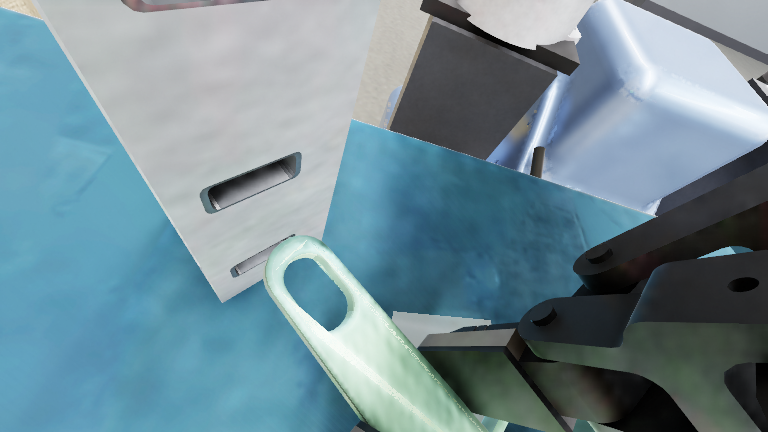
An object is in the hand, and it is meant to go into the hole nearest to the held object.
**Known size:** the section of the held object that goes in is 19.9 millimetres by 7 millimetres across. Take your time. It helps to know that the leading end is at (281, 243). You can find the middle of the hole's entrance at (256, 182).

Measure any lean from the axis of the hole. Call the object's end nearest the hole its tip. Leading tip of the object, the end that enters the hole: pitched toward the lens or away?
Toward the lens
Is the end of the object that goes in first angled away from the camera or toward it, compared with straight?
toward
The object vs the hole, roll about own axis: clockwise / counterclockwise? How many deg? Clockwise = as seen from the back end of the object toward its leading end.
2° clockwise
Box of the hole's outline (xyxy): [205, 153, 296, 211]
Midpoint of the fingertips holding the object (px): (421, 417)
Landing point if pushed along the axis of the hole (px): (254, 206)
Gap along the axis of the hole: 13.3 mm
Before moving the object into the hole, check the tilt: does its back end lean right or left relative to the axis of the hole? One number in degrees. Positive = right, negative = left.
1
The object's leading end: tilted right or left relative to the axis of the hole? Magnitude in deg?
1° left
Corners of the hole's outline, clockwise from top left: (205, 189), (296, 153), (295, 176), (213, 211)
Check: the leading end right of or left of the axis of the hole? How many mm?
3.9 mm left
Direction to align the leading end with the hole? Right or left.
Right
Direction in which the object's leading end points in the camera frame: [-0.60, -0.80, 0.00]
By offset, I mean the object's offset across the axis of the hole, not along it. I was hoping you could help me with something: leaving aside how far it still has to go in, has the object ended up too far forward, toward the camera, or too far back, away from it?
back
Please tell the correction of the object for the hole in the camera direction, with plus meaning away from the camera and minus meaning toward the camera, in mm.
-10.1 mm
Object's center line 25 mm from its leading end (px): (338, 319)
